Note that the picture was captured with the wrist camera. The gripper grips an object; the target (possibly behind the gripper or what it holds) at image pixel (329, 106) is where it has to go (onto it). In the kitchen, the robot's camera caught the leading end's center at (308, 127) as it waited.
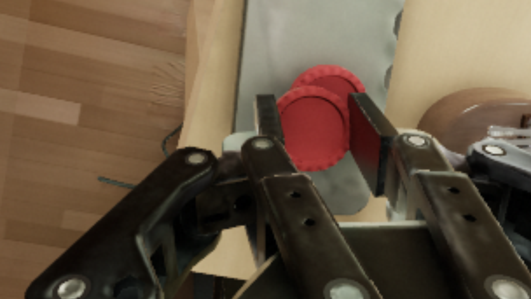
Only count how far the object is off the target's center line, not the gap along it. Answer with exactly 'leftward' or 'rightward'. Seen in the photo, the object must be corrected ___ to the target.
rightward
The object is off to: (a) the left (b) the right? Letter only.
a
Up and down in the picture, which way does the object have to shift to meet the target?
Up
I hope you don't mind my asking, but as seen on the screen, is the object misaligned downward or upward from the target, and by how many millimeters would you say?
Downward, 6 mm
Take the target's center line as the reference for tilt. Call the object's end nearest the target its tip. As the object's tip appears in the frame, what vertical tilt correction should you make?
Tip tilted up
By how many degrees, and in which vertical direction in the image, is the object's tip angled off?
11.9° down
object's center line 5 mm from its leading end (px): (310, 129)
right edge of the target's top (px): (368, 105)
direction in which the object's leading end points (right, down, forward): [0.00, -0.05, 1.00]
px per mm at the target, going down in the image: 2.4
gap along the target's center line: 6 mm
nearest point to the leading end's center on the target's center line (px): (333, 111)
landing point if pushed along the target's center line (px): (304, 121)
